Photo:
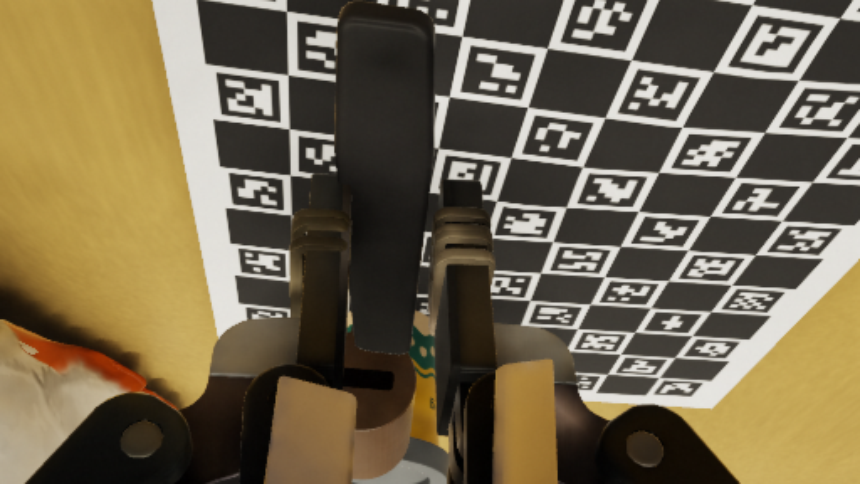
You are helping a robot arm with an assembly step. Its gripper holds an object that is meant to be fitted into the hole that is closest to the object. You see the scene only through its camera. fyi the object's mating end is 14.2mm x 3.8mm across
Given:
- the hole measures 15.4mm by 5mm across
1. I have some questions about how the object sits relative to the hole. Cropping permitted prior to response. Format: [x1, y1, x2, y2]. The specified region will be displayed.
[300, 250, 480, 430]
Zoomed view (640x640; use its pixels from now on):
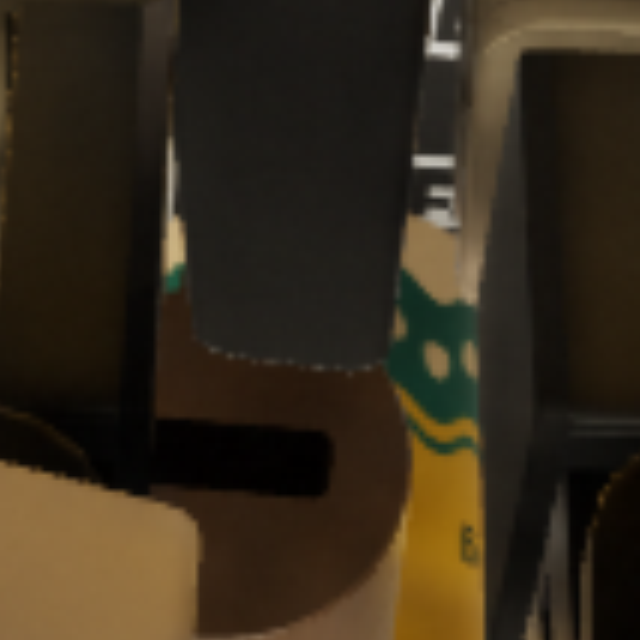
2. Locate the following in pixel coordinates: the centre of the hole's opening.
[220, 456]
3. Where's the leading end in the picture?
[295, 343]
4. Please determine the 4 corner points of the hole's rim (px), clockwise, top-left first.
[113, 412], [335, 432], [329, 500], [103, 480]
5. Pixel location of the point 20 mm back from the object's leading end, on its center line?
[297, 201]
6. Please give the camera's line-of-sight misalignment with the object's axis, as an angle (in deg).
24 degrees
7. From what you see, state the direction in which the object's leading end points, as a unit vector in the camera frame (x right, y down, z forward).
[-0.05, 0.52, 0.86]
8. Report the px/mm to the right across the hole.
14.7
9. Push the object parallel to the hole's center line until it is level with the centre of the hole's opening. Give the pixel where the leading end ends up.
[291, 448]
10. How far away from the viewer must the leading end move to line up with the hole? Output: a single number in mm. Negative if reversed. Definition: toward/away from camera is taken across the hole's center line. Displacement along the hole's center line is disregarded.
-1
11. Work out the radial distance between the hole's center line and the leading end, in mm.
5 mm
